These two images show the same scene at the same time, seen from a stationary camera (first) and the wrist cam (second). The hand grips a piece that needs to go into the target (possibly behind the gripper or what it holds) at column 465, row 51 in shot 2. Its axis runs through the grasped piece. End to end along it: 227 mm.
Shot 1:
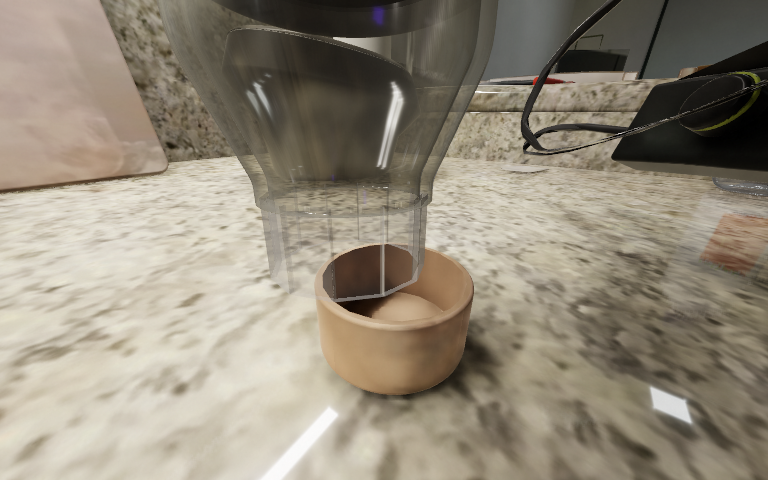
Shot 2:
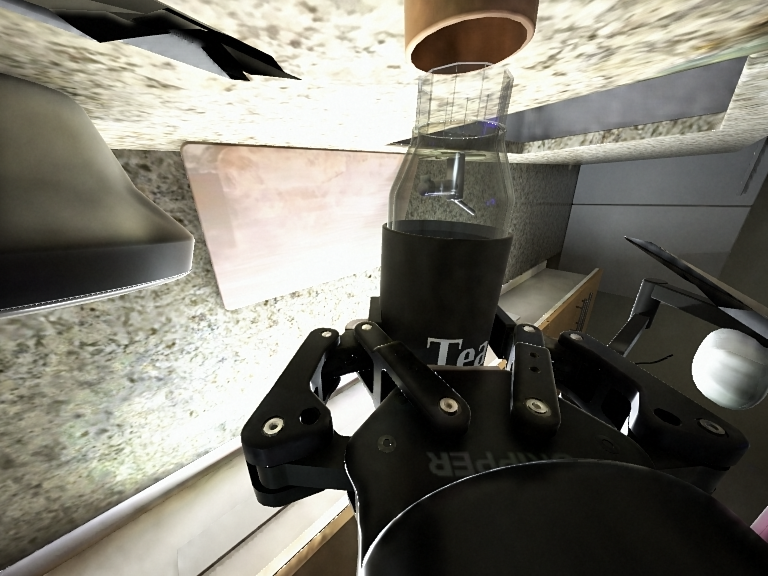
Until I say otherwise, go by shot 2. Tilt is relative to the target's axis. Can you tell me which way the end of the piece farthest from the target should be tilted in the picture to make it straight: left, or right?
Right
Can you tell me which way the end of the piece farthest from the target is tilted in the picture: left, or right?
Left
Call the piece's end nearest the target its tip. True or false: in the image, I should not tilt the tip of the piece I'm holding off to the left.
False
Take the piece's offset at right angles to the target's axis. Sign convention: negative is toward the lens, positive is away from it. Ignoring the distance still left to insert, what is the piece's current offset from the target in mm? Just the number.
13.2
